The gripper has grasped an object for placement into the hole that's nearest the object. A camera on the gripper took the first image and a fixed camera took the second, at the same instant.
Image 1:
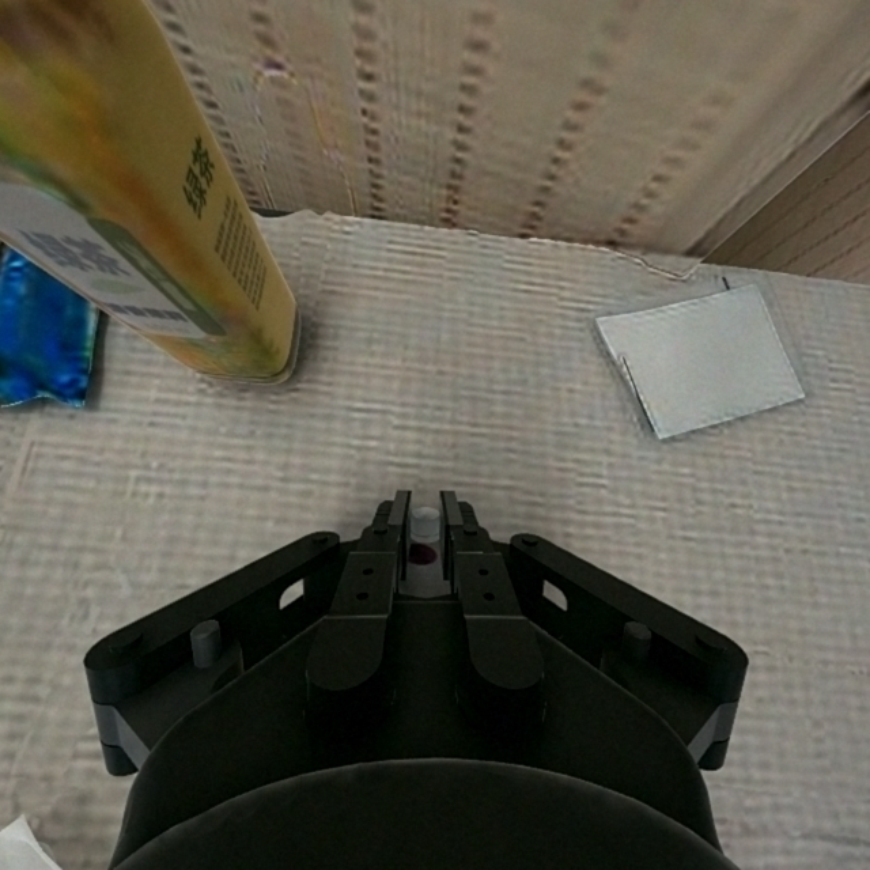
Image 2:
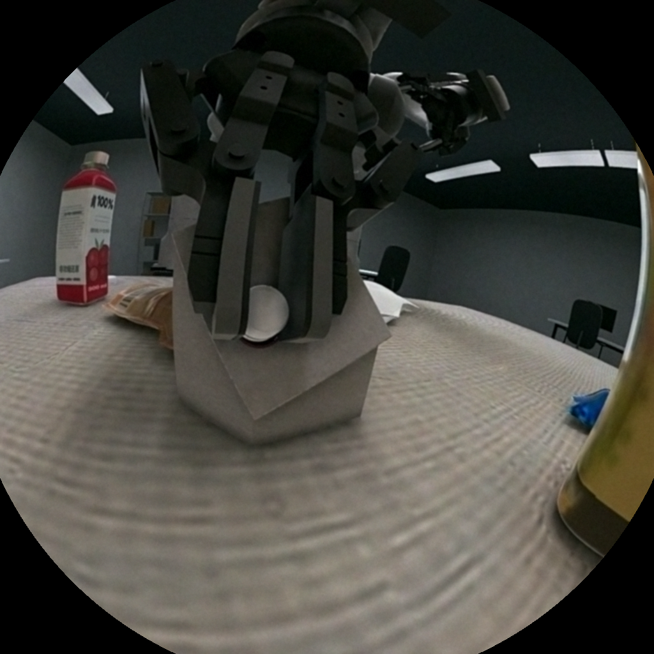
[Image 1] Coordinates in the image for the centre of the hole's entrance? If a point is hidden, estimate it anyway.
[418, 553]
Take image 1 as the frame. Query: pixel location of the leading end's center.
[425, 534]
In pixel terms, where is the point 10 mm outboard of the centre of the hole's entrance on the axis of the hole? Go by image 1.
[422, 534]
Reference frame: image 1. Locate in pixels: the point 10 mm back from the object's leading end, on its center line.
[426, 514]
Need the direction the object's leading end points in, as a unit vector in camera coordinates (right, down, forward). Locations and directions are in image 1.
[-0.03, 0.97, 0.25]
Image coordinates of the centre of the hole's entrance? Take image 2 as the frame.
[259, 322]
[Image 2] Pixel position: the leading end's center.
[256, 317]
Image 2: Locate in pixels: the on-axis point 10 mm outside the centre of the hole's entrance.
[262, 315]
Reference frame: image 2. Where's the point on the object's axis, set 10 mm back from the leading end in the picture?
[265, 308]
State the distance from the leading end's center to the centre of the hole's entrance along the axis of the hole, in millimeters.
9.7 mm
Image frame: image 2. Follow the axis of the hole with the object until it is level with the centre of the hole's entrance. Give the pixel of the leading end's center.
[254, 324]
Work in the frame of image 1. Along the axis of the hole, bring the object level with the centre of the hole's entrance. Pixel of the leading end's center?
[422, 553]
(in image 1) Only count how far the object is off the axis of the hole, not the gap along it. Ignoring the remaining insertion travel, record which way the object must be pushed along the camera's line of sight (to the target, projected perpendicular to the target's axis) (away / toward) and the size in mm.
Toward, 0.7 mm
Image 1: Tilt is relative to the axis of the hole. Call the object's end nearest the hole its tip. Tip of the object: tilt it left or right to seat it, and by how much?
Left by 7.2°
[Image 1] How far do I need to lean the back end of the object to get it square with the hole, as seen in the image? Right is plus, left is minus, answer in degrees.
7.2°
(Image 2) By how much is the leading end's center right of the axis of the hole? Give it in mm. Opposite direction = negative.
-1.6
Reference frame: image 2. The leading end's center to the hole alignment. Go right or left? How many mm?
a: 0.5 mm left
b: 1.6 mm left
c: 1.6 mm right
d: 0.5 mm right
c
